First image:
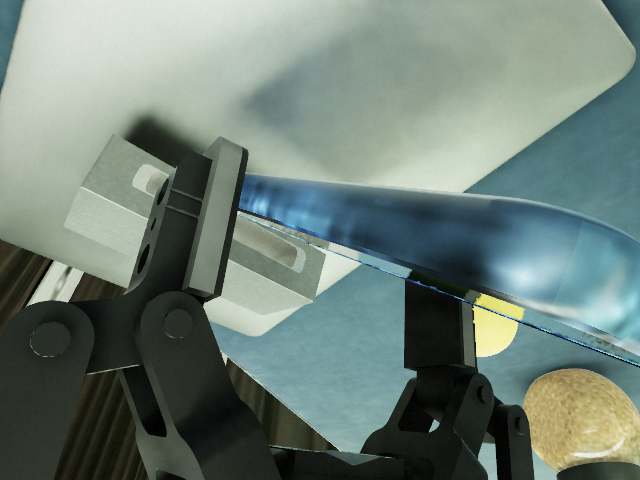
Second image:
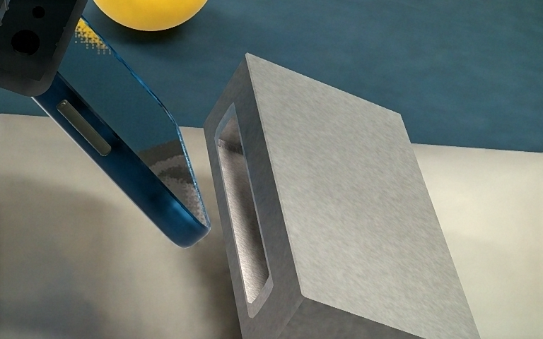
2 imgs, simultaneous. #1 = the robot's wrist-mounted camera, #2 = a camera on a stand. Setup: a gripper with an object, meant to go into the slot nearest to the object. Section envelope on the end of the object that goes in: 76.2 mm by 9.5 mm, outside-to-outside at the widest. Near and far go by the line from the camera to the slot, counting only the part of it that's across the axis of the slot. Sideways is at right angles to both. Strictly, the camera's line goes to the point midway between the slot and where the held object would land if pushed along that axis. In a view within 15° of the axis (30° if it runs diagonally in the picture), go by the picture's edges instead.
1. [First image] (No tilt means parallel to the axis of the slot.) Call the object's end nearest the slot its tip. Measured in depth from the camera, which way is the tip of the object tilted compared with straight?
Away from the camera
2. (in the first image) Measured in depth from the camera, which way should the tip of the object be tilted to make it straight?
Toward the camera
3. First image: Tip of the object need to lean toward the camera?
Yes
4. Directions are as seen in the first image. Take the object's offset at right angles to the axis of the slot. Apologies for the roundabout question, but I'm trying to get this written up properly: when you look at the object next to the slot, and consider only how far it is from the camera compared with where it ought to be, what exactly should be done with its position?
Move it closer to the camera
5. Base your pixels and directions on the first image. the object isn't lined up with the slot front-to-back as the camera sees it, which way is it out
back, away from the camera
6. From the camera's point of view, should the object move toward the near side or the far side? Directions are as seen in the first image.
Toward the near side.
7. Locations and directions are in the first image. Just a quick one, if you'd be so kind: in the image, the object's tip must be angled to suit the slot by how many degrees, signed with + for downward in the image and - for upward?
+16°
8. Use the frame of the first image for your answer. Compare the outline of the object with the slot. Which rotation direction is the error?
Counterclockwise
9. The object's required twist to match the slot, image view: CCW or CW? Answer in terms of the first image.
CW
